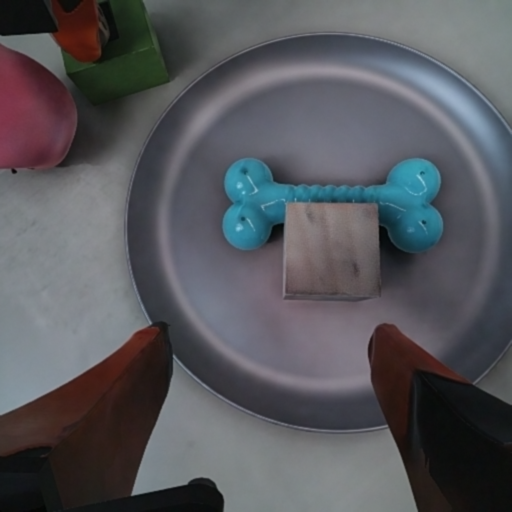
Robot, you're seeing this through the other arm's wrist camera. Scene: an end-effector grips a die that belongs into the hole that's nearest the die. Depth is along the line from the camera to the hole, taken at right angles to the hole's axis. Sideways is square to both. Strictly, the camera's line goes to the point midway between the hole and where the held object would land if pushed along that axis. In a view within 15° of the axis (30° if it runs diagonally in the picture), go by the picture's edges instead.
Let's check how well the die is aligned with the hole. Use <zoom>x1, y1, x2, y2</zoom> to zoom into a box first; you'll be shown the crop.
<zoom>30, 0, 160, 130</zoom>
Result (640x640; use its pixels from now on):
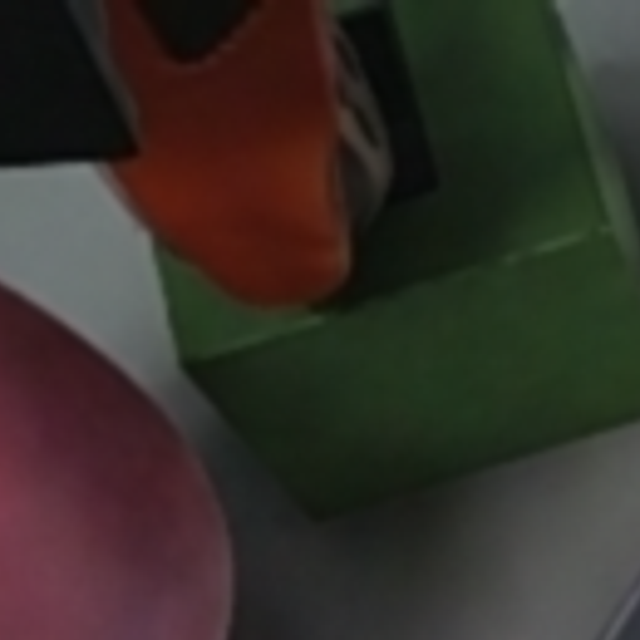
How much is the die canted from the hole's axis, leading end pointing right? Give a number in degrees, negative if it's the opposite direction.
7
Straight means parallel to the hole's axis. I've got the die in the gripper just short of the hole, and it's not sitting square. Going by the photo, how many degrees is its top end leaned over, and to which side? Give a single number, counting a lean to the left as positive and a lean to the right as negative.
7°
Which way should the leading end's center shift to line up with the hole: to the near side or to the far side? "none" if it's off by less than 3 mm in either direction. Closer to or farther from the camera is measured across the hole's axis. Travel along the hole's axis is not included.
far side
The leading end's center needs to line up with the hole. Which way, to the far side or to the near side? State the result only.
far side
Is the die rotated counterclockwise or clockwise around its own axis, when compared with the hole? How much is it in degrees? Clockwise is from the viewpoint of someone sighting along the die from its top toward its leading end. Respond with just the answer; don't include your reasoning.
0 deg
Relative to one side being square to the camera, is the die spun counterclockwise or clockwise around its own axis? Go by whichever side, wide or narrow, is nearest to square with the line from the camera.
clockwise
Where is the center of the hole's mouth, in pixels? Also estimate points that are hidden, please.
[297, 129]
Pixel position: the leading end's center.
[293, 180]
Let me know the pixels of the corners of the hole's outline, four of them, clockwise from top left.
[168, 76], [382, 8], [429, 184], [210, 254]
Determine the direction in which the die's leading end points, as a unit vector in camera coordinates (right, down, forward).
[0.16, 0.13, 0.98]
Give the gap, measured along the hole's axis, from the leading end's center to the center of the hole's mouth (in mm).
3.4
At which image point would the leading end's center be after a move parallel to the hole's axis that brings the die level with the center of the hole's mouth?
[307, 201]
